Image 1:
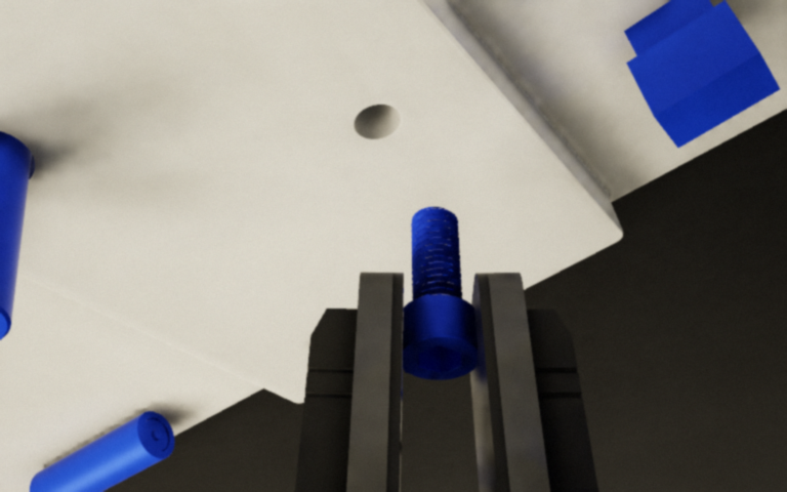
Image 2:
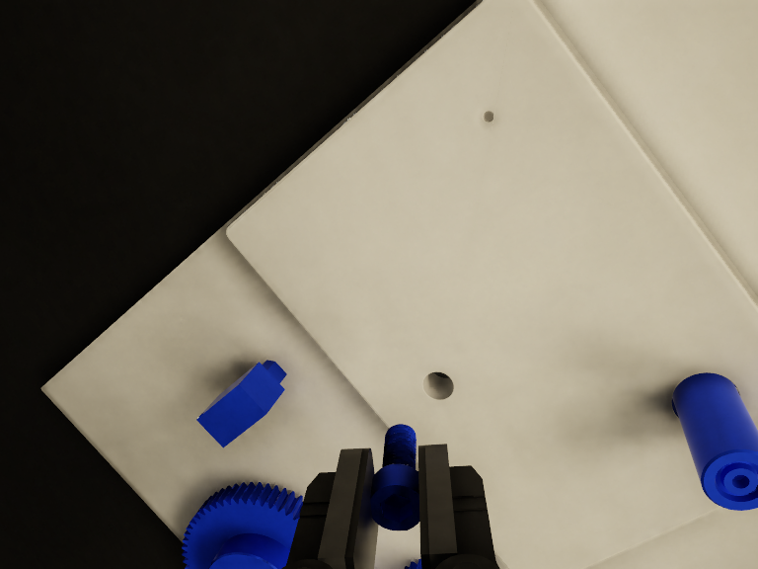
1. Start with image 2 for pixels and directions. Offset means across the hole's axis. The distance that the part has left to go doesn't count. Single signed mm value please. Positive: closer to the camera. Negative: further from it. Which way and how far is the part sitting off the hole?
-2.9

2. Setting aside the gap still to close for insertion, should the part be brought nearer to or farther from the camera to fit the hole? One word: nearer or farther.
nearer

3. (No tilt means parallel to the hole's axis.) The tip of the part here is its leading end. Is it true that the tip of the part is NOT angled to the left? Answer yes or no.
no

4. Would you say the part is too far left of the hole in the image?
Yes
